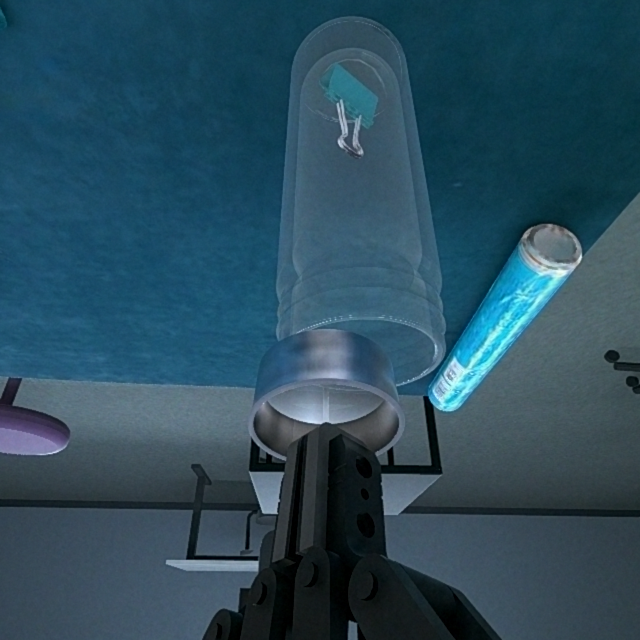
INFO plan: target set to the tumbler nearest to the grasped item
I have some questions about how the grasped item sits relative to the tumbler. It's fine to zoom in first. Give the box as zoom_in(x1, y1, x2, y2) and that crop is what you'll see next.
zoom_in(70, 150, 430, 510)
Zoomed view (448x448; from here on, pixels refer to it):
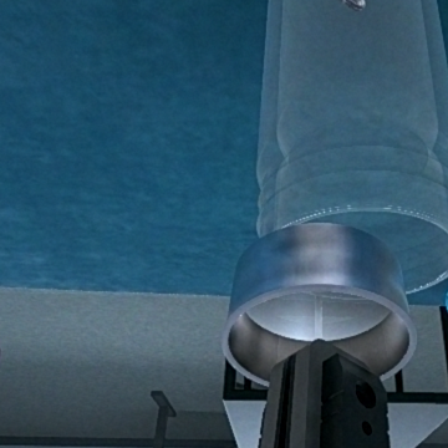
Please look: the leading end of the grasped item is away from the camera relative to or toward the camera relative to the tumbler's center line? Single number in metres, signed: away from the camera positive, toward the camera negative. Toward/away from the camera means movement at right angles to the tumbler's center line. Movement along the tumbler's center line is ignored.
-0.0040
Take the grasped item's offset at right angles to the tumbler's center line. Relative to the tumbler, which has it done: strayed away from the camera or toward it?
toward
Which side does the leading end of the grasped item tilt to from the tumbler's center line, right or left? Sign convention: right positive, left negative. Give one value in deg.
-1
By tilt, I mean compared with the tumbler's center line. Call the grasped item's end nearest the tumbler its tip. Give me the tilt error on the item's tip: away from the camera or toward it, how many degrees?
Away from the camera, 13°
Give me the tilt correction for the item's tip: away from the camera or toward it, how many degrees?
Toward the camera, 13°
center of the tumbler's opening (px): [362, 260]
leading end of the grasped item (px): [318, 280]
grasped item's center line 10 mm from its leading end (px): [318, 309]
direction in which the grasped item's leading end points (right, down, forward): [0.00, -0.70, 0.71]
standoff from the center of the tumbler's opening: 0.0082 m
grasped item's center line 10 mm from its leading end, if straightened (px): [317, 313]
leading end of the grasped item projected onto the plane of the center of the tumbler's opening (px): [318, 254]
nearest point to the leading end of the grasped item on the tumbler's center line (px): [363, 285]
